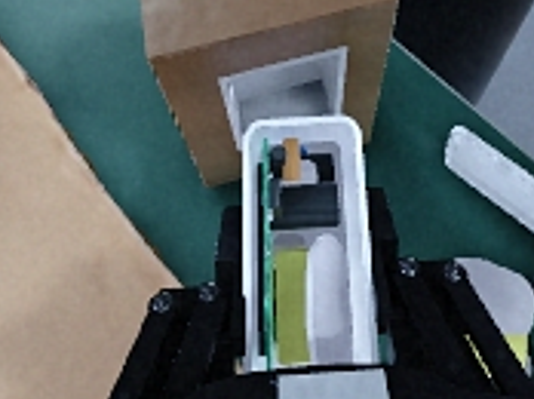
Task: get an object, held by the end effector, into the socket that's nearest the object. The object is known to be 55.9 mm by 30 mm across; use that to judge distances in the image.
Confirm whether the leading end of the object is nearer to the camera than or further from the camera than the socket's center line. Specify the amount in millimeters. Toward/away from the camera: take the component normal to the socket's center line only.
Unclear from this view: probably between 7.0 mm nearer and 4.0 mm further. I'd look again from closer, or from another side.
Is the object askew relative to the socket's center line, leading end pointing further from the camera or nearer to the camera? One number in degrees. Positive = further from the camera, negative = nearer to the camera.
-11.4
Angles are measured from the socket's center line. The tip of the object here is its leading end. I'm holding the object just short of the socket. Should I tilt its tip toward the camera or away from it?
Away from the camera.
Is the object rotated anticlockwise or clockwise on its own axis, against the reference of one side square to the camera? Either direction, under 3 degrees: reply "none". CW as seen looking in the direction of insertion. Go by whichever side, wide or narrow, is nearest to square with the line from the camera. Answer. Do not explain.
none
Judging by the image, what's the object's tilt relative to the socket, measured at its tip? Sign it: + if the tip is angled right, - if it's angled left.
12.0°
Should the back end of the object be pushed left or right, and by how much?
Right, 12.0°
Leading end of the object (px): [300, 128]
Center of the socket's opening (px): [287, 104]
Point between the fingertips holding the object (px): [303, 223]
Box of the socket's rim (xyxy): [227, 53, 339, 147]
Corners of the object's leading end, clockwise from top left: [248, 120], [354, 114], [340, 134], [258, 139]
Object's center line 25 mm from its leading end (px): [304, 227]
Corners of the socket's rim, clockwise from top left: [227, 82], [339, 53], [334, 122], [243, 147]
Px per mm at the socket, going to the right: 3.4
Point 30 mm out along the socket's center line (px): [312, 213]
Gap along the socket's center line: 7.8 mm
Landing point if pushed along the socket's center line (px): [294, 102]
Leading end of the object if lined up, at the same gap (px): [293, 130]
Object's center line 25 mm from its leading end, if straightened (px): [322, 221]
